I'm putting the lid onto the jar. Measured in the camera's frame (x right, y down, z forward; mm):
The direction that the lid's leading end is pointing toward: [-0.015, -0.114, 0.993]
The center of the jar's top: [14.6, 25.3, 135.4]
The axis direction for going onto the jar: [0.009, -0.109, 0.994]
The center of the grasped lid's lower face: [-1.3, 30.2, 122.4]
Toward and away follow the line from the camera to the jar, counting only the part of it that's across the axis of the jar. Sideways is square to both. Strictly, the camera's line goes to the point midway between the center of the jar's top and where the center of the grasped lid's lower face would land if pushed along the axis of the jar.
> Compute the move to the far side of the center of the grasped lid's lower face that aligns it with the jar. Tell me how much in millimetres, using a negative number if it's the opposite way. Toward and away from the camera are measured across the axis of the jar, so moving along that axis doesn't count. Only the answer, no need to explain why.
-1.4
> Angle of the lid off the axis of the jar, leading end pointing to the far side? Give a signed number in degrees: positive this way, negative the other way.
0
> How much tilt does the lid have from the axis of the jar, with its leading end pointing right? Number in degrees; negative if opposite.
-1
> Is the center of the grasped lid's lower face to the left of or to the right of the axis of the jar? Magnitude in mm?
left, 16.1 mm
